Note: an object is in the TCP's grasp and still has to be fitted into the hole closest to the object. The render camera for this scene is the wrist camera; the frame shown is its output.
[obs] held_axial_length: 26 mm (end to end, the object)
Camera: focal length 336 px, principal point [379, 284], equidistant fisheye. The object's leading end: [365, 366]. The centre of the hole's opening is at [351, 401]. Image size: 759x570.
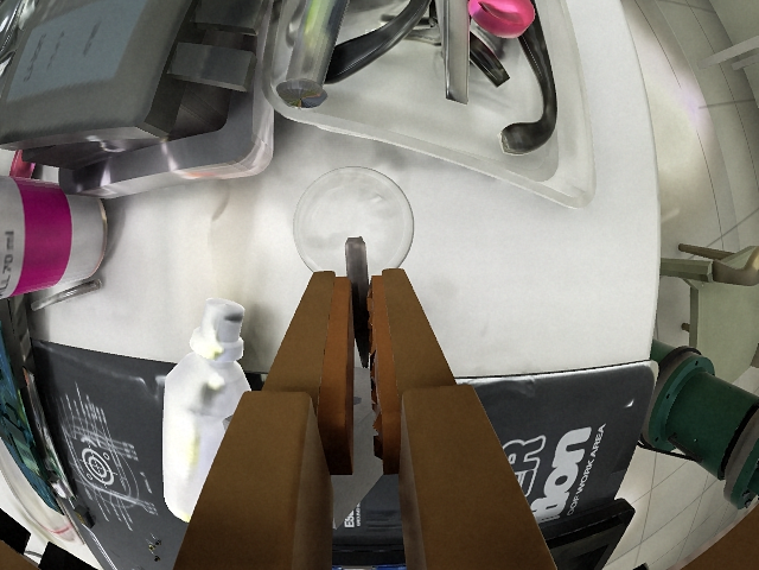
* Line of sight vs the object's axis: 63°
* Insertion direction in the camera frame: [0.08, 0.99, 0.14]
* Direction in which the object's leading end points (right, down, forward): [0.06, 0.97, 0.23]
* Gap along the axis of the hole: 14.7 mm
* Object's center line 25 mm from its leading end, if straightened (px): [353, 243]
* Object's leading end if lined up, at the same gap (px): [345, 347]
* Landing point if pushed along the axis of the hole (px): [371, 427]

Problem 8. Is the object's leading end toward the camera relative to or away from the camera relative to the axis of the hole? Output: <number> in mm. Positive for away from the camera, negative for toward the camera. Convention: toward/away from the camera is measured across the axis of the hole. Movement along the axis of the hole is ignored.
-13.8

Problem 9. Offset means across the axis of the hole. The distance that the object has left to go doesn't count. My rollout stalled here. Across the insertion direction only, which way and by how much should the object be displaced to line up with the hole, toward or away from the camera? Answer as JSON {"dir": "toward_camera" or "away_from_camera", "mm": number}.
{"dir": "away_from_camera", "mm": 13.8}

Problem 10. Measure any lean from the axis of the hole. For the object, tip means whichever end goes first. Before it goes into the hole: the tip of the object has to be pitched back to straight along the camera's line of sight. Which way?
Toward the lens

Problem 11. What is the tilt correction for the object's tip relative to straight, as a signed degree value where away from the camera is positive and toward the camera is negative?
-5°
